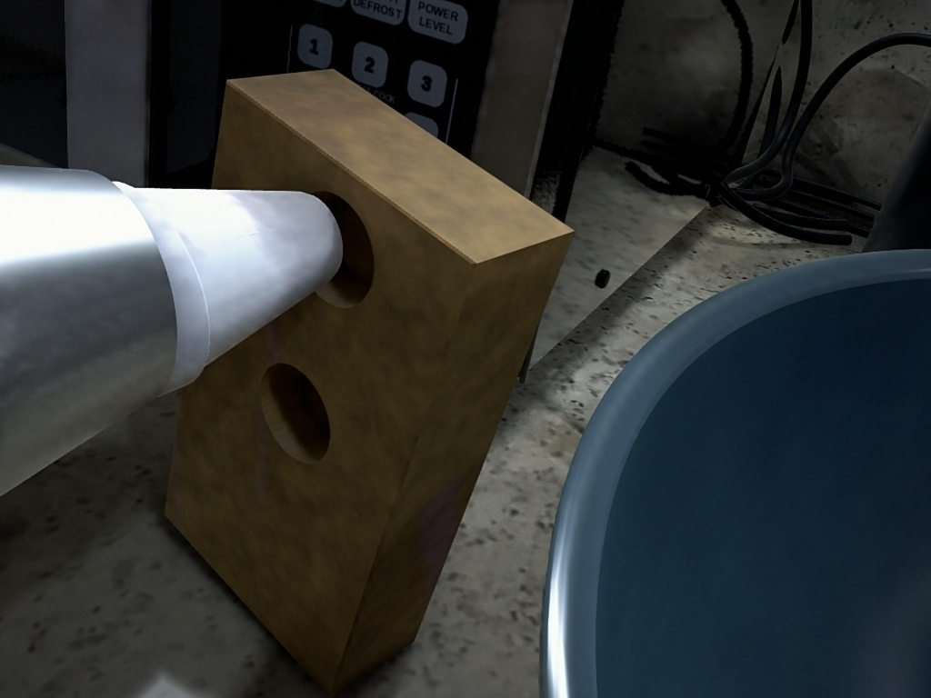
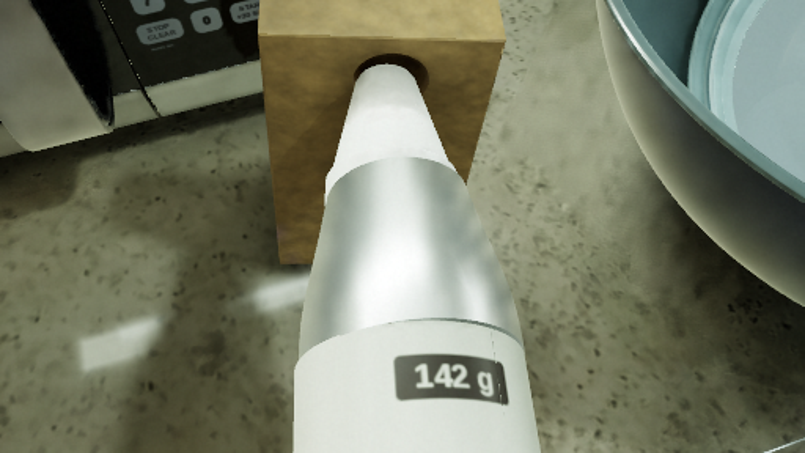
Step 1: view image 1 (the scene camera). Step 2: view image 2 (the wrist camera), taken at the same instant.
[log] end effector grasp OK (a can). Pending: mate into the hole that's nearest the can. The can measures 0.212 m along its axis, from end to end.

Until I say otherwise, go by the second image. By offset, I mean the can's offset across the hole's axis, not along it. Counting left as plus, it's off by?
1.7 mm

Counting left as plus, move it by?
-1.7 mm

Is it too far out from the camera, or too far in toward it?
Too far in toward the camera, 2.6 mm.

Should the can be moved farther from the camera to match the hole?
Yes

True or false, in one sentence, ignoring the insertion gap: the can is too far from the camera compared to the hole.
False, it is not too far from the camera.
